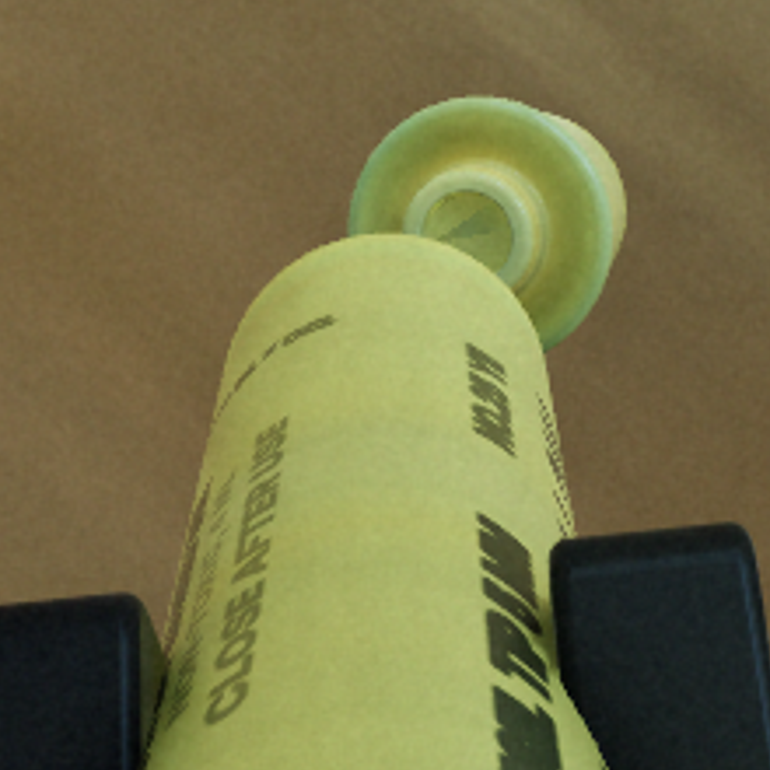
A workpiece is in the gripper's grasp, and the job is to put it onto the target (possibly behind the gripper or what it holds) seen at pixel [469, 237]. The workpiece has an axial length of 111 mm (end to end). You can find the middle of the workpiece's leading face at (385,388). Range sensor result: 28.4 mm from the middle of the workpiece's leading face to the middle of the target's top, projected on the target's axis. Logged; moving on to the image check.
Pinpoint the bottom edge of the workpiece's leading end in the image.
(384,548)

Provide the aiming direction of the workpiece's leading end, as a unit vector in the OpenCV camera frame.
[-0.05, 0.00, 1.00]

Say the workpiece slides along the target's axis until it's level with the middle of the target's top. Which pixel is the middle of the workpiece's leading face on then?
(469,332)

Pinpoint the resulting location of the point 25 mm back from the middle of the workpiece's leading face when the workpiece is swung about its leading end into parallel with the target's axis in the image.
(280,458)

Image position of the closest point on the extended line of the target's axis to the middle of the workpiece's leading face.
(386,274)

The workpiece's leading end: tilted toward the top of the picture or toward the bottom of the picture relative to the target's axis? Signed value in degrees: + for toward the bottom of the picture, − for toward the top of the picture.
-7

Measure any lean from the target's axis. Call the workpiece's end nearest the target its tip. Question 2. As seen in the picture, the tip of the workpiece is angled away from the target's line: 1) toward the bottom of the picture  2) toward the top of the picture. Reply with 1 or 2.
2

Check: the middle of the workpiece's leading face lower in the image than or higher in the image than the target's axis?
Lower

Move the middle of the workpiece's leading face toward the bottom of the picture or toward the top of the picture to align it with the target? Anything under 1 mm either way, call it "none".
Up

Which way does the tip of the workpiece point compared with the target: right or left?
Left

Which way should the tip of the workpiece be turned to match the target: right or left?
Right
